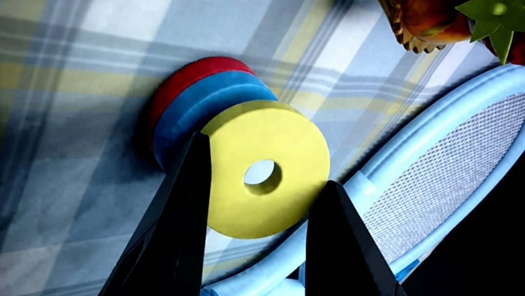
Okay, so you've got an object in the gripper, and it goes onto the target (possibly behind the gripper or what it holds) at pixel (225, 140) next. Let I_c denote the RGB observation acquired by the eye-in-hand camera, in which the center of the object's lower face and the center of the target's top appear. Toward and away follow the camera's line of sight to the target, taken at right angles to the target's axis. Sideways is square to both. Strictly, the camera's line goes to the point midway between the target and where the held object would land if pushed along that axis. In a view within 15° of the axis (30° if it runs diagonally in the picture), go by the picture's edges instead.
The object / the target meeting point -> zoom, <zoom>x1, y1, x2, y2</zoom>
<zoom>130, 0, 410, 280</zoom>
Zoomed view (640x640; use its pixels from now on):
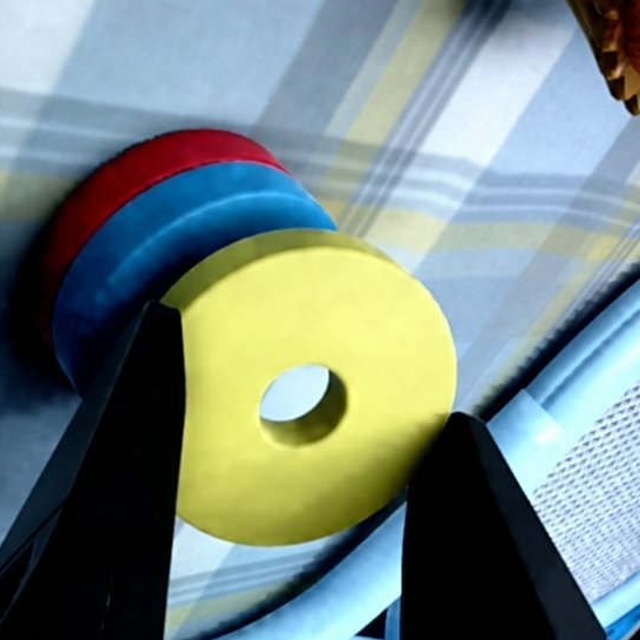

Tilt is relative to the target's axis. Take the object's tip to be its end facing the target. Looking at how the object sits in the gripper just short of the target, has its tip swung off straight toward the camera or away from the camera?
Its tip has swung 26° away from the camera.

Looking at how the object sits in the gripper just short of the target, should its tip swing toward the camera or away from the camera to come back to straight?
Its tip should swing 26° toward the camera.

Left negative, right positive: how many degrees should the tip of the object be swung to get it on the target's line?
-3°

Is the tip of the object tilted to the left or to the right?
The tip is tilted to the right.

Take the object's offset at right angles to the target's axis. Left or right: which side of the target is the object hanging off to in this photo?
right

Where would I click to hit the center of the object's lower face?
(285, 380)

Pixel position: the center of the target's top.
(216, 320)

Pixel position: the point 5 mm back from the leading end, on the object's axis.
(297, 397)

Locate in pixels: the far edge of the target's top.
(268, 384)

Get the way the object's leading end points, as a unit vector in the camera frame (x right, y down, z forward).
[-0.31, -0.41, 0.86]

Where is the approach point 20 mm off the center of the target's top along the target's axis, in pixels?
(290, 416)

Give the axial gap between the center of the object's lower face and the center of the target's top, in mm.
14.8 mm

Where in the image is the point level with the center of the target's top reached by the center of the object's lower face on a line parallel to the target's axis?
(231, 311)

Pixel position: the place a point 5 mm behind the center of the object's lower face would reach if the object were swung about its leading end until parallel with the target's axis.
(305, 405)
